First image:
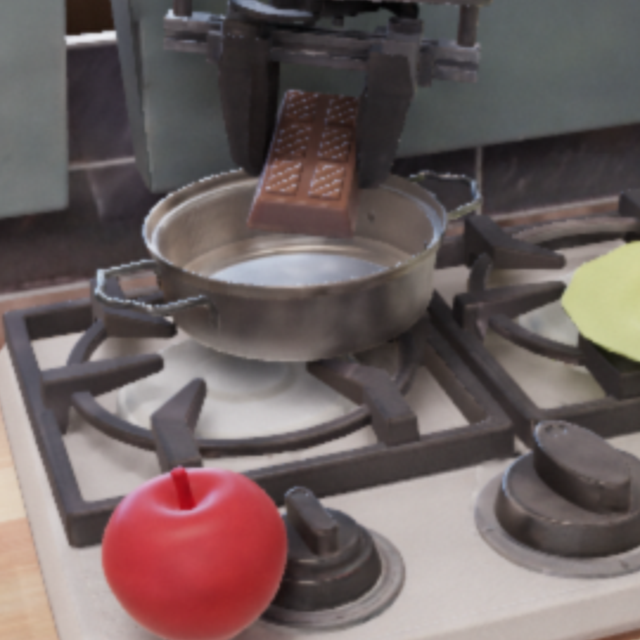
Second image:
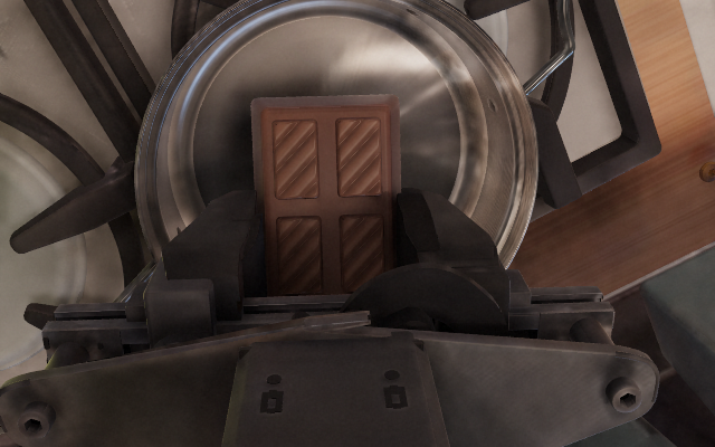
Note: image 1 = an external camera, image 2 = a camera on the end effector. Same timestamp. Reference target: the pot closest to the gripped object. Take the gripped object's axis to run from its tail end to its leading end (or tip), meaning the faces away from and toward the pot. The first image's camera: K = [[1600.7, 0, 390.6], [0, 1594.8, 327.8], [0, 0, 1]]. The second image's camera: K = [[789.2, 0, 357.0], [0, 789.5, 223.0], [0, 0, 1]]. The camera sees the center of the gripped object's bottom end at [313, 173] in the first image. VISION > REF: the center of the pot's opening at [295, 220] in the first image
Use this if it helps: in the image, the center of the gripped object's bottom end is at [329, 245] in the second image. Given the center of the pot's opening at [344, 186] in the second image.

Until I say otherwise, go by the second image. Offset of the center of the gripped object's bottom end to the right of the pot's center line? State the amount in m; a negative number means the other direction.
-0.008

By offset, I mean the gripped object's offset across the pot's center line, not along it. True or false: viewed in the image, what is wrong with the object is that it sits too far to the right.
False

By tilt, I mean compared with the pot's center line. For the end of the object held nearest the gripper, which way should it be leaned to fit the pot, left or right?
right

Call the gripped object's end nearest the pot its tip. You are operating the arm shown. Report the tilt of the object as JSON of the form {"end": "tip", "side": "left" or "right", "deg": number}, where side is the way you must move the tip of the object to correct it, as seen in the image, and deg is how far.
{"end": "tip", "side": "left", "deg": 2}

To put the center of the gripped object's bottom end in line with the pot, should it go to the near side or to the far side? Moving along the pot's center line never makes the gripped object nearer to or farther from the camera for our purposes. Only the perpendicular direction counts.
near side

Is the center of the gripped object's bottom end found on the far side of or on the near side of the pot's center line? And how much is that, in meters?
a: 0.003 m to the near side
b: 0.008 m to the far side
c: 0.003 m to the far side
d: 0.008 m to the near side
b

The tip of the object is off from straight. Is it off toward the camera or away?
away

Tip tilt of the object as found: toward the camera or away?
As found, the tip is tilted 14° away from the camera.

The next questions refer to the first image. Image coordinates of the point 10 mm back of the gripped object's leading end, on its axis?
[314, 147]

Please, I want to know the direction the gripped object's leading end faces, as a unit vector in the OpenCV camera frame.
[-0.06, 0.75, 0.65]

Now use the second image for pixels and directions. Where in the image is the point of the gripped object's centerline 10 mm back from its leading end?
[330, 252]

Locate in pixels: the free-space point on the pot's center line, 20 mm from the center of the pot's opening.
[355, 213]

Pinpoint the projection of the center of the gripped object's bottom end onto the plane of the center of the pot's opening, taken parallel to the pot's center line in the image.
[324, 227]

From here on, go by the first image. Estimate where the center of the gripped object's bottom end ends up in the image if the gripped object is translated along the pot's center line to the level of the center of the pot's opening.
[315, 208]

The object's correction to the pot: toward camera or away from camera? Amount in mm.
Toward camera, 9 mm.

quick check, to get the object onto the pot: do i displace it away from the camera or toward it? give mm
toward the camera, 9 mm
